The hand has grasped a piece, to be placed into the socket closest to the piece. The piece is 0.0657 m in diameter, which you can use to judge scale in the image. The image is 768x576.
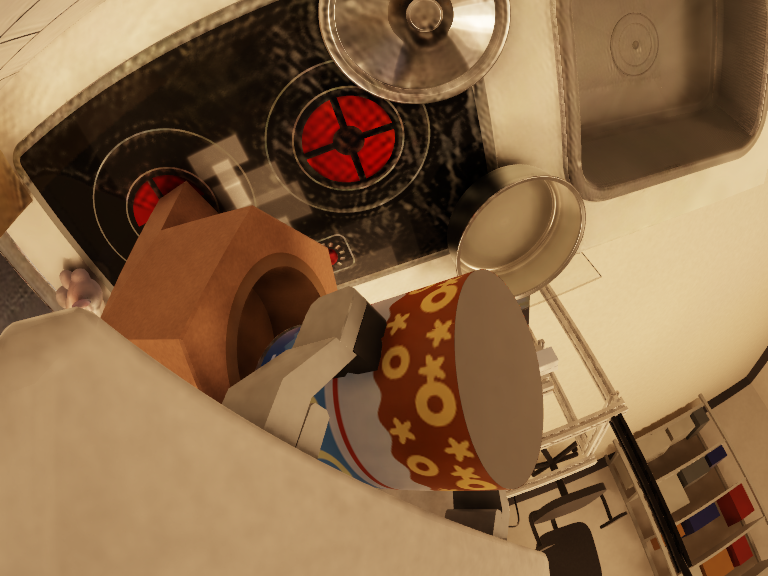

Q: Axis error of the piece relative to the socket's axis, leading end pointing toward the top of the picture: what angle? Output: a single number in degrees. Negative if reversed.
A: -7
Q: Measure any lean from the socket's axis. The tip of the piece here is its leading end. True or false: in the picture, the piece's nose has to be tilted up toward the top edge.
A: True
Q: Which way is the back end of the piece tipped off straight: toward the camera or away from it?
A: The back end is tipped toward the camera.
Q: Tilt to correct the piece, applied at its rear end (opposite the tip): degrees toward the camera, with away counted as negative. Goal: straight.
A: -18°
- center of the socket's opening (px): (292,350)
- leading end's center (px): (319,404)
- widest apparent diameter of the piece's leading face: 161 px
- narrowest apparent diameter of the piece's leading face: 122 px
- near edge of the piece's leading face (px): (250,410)
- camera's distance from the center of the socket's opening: 16.8 cm
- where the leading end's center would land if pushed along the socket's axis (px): (293,402)
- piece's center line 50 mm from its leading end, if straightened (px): (442,406)
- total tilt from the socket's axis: 19°
